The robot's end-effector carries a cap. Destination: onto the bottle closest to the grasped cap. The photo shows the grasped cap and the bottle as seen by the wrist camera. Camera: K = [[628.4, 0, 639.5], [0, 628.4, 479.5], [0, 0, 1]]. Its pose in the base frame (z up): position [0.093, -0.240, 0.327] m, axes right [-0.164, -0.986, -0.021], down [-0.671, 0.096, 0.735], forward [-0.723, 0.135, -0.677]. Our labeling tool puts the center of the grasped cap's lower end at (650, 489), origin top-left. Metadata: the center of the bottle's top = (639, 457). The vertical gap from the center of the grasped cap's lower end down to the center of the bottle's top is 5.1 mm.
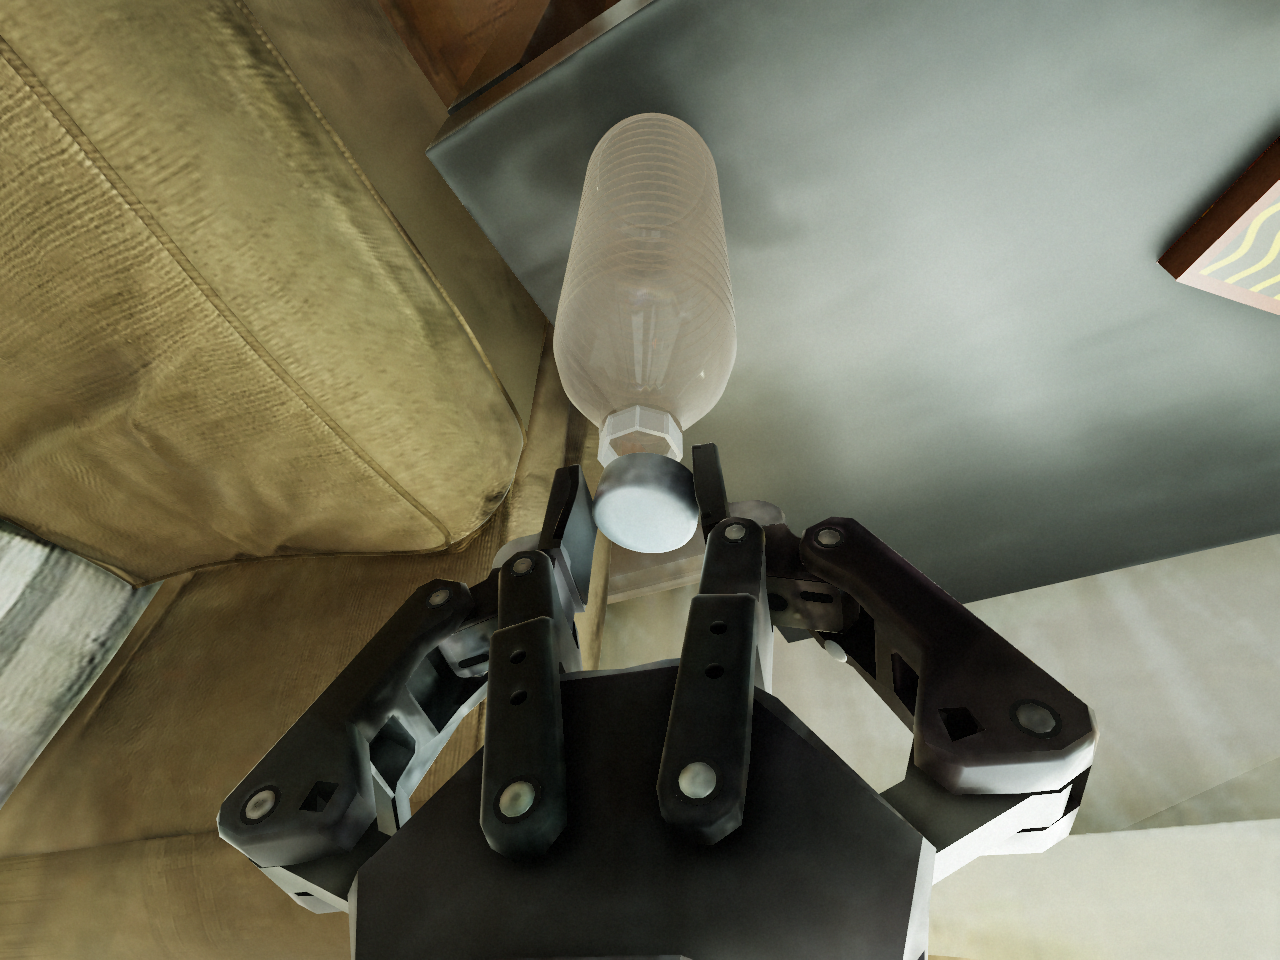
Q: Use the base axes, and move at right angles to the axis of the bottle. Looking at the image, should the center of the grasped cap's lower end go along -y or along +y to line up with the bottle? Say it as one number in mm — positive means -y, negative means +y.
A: -1.9
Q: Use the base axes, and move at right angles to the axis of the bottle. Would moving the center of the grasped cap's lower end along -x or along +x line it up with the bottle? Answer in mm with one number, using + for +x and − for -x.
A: 8.2
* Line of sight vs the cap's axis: 47 deg
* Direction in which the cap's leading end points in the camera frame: [0.19, -0.70, 0.69]
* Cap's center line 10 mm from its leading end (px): (644, 514)
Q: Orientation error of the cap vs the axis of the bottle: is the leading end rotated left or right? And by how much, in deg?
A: Right, 10 deg
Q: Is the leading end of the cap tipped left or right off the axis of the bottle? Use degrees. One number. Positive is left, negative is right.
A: -10
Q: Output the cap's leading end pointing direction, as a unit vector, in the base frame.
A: [-0.05, -0.16, -0.99]
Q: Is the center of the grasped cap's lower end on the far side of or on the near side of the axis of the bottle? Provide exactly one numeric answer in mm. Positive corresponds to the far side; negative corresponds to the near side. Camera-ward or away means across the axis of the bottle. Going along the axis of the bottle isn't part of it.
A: 7.7
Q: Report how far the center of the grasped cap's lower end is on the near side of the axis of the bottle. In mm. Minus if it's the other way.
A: -7.7
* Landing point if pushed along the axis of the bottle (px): (650, 476)
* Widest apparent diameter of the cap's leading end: 102 px
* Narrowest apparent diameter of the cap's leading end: 70 px
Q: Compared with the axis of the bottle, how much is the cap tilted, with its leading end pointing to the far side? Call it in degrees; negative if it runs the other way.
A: 2
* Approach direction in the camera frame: [0.02, -0.74, 0.68]
